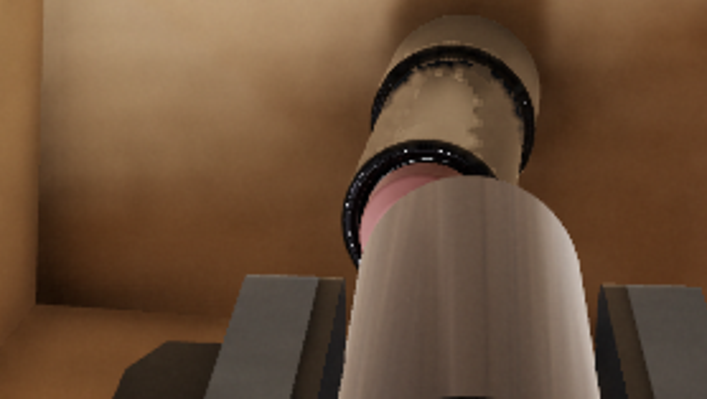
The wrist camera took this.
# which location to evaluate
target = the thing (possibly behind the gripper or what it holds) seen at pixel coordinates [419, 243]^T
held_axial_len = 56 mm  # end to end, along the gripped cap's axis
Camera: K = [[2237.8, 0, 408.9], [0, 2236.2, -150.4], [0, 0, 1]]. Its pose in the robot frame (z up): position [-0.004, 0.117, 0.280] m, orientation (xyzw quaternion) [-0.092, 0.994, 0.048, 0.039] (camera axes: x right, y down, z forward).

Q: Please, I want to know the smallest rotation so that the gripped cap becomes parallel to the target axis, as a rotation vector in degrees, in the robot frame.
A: [-1, 3, 0]

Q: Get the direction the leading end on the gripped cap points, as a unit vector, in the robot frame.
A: [0.06, 0.02, -1.00]

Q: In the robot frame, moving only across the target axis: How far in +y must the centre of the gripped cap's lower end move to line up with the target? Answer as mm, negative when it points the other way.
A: 2

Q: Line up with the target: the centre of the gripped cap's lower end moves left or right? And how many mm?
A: Left, 5 mm

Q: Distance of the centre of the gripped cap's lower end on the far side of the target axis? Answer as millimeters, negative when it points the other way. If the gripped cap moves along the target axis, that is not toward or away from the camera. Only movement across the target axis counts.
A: -2

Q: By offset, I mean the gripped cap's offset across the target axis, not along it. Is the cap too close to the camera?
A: Yes.

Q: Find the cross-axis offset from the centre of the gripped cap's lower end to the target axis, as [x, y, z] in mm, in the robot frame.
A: [5.2, 1.7, 0.0]

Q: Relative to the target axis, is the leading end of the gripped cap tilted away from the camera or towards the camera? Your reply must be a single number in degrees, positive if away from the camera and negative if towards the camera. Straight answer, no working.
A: 1

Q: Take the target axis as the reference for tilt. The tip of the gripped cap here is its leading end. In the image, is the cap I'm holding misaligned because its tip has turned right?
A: No

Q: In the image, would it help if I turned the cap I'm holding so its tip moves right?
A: Yes

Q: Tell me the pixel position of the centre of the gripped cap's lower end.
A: (469, 285)

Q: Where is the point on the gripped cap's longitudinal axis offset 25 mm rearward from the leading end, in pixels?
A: (469, 380)

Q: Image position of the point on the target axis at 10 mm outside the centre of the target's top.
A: (410, 274)

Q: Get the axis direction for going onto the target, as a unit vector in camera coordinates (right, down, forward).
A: [0.09, -0.09, 0.99]

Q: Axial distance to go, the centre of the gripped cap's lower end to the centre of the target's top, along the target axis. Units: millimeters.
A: 15 mm

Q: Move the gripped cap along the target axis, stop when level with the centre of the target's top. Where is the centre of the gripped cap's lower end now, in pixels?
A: (479, 237)
